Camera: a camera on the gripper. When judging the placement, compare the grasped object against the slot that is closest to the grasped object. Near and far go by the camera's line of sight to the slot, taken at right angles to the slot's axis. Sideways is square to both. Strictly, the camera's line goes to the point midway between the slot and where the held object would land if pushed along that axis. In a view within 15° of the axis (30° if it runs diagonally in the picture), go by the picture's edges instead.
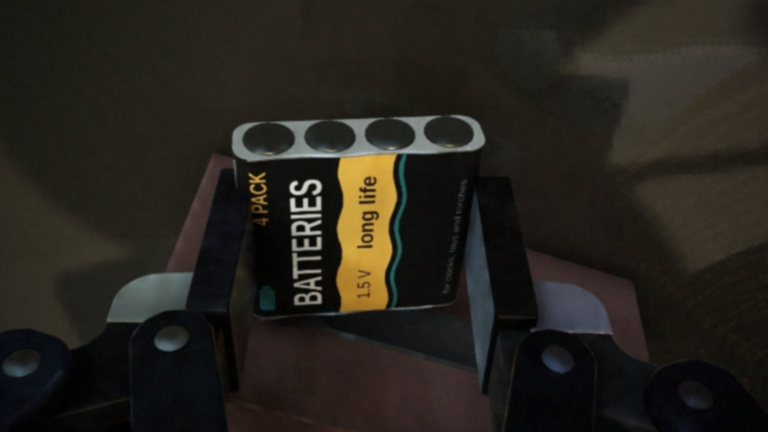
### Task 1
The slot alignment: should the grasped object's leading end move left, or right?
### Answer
Right
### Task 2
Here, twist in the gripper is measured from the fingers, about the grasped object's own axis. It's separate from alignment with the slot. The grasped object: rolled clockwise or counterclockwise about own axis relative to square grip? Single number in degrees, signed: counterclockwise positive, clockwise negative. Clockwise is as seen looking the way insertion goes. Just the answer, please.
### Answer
+7.3
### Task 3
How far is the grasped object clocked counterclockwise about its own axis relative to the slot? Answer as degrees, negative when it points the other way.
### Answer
+12.5
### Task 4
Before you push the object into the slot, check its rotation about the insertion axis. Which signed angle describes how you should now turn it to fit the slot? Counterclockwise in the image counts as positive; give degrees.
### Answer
-12.5°
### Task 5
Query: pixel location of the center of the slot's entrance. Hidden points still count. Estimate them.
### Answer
[417, 330]
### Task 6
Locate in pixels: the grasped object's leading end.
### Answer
[354, 295]
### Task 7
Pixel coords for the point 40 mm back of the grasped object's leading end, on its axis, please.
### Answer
[359, 146]
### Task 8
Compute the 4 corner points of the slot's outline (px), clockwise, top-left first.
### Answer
[325, 283], [508, 335], [510, 377], [317, 324]
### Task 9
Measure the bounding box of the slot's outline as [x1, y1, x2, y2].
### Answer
[317, 283, 510, 377]
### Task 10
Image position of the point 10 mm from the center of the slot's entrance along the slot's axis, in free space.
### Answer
[433, 304]
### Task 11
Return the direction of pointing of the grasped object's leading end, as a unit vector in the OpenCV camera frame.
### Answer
[-0.05, 0.74, 0.67]
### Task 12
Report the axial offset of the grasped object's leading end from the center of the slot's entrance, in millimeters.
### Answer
7.2 mm
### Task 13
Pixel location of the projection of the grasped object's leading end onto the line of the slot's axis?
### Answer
[428, 312]
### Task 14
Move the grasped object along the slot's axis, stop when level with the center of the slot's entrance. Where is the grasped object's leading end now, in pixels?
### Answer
[344, 315]
